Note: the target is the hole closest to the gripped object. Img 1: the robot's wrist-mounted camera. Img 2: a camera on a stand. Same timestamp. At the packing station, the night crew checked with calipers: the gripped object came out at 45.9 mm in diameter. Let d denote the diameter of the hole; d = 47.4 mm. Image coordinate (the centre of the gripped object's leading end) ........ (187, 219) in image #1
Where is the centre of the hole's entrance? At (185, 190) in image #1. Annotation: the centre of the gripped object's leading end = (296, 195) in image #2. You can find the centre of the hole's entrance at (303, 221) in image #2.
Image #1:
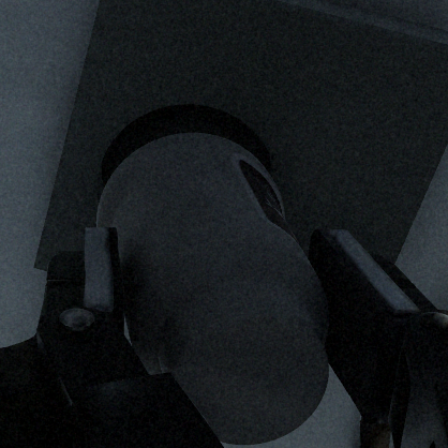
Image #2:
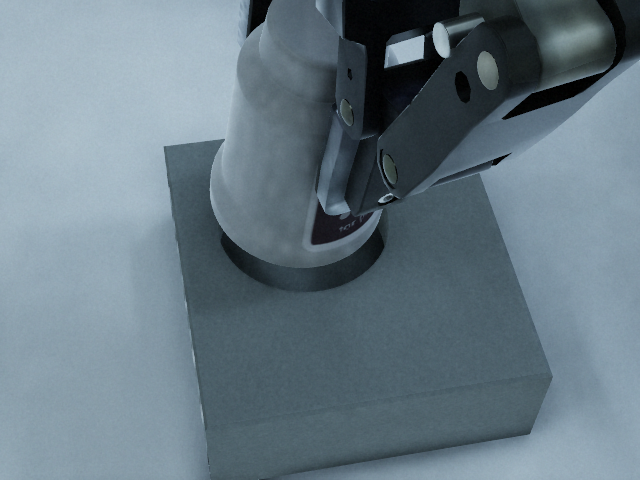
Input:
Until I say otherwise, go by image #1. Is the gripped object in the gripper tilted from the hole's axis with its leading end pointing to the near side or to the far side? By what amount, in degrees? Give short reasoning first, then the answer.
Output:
If it were straight, the gripped object would be seen about 24° from end-on
It's seen about 23° from end-on
Its tail end leans 24 - 23 = 1° to the near side, so its leading end points to the far side
Answer: 1 degree to the far side
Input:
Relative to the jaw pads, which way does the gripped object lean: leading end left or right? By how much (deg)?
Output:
0 degrees
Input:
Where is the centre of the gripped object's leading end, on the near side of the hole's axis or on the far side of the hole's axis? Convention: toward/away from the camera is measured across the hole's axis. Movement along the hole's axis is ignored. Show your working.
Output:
Image #1: leading end at (187, 219), hole at (185, 190)
Image #2: leading end at (296, 195), hole at (303, 221)
Let g be the gap along the axis, d the offset away from image #1's camera, and s the offset to the right in image #1
s ≈ 0.2 mm
In image #1 it looks 7.2 mm out along the axis: 0.38 g + 0.93 d = 7.2
In image #2 it looks 6.8 mm out along the axis: 0.61 g - 0.39 d - 0.69 s = 6.8
Solving: g = 12.9 mm, d = 2.5 mm
Answer: Far side
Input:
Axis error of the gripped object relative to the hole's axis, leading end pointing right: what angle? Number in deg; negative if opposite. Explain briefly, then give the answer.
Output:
Leading end at (187, 219)
50 mm back along its center line: (222, 318)
If it were straight, that would be at (189, 327)
The difference has a component of 33.6 px right
At about 5.32 px/mm, that's 33.6 / 5.32 = 6.3 mm
Its tail end leans asin(6.3 / 50) = 7° that way, so its leading end points left
Answer: -7
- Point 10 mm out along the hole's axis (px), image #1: (185, 205)
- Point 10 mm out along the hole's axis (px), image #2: (303, 198)
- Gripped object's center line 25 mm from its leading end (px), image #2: (306, 140)
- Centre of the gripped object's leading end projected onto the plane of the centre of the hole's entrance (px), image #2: (295, 225)
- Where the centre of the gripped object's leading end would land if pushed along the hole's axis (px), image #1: (186, 198)
